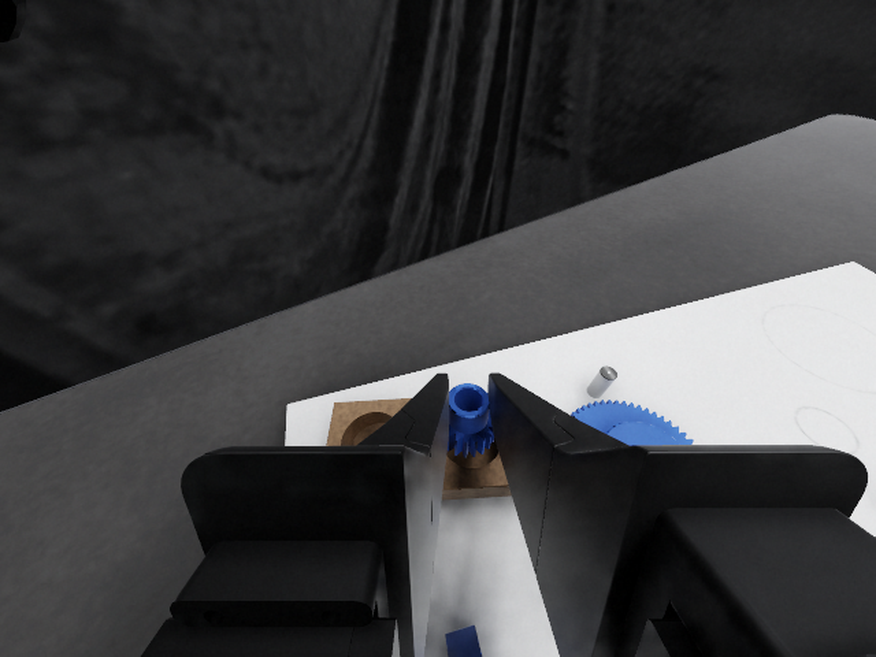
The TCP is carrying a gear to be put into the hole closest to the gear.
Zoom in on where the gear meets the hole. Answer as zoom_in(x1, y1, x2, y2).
zoom_in(400, 370, 540, 510)
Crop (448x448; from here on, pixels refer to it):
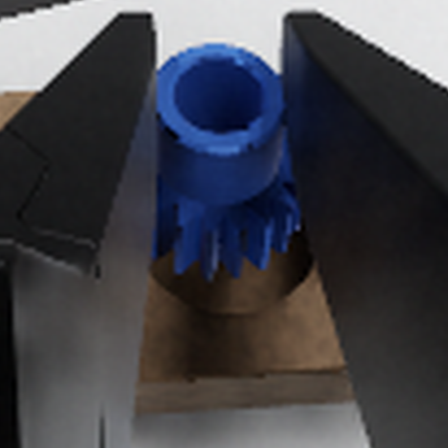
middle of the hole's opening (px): [225, 209]
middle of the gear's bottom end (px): [211, 196]
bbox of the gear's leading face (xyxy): [123, 123, 300, 280]
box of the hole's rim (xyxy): [126, 117, 325, 313]
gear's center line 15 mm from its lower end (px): [217, 123]
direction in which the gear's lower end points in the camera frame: [0.02, 0.78, 0.62]
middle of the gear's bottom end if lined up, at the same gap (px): [226, 200]
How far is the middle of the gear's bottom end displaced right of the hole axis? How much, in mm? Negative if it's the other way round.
-1.9
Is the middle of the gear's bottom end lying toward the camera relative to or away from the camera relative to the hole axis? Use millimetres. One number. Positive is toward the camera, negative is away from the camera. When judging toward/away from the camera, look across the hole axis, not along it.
-0.2
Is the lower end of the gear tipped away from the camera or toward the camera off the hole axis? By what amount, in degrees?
12° toward
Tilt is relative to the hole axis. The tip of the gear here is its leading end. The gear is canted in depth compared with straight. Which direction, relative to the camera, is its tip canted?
Toward the camera
